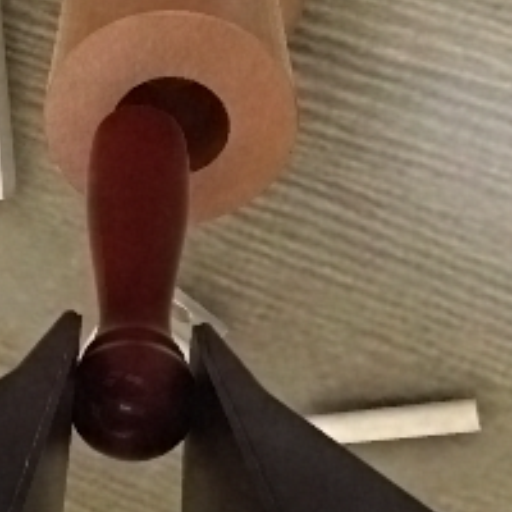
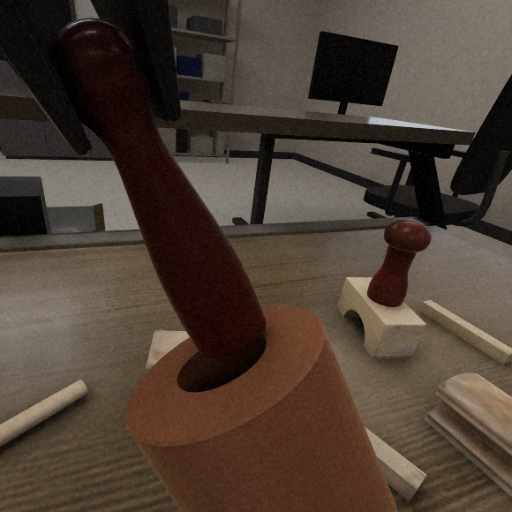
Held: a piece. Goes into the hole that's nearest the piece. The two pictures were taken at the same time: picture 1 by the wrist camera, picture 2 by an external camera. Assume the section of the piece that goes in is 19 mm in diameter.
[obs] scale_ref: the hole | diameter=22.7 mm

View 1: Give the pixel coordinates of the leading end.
(139, 142)
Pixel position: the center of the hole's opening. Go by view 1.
(170, 128)
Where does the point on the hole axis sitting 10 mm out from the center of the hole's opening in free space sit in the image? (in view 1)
(170, 158)
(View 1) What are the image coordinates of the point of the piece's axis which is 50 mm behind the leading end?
(132, 329)
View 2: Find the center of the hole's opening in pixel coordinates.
(221, 358)
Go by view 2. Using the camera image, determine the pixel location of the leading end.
(234, 338)
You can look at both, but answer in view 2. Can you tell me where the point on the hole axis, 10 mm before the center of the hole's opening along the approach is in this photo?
(202, 322)
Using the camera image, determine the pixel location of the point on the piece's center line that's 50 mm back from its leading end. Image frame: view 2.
(133, 137)
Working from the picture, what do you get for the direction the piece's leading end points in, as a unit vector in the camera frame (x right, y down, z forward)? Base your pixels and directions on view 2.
[0.42, 0.87, 0.25]
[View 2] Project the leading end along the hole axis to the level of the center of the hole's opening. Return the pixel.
(236, 342)
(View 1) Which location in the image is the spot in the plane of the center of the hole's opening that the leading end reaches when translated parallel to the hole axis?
(139, 138)
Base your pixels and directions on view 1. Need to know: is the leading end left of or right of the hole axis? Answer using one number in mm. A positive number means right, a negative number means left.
-5.9
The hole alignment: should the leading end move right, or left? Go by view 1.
right
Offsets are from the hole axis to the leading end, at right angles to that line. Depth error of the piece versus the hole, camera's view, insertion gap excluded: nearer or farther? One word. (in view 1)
farther
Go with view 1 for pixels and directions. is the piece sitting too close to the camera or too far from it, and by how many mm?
too far from the camera, 2.4 mm
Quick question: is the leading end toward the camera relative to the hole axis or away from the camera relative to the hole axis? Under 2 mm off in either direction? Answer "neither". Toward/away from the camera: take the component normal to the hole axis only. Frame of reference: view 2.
away
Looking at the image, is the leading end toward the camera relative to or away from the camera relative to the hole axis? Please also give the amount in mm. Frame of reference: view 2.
away, 3.9 mm
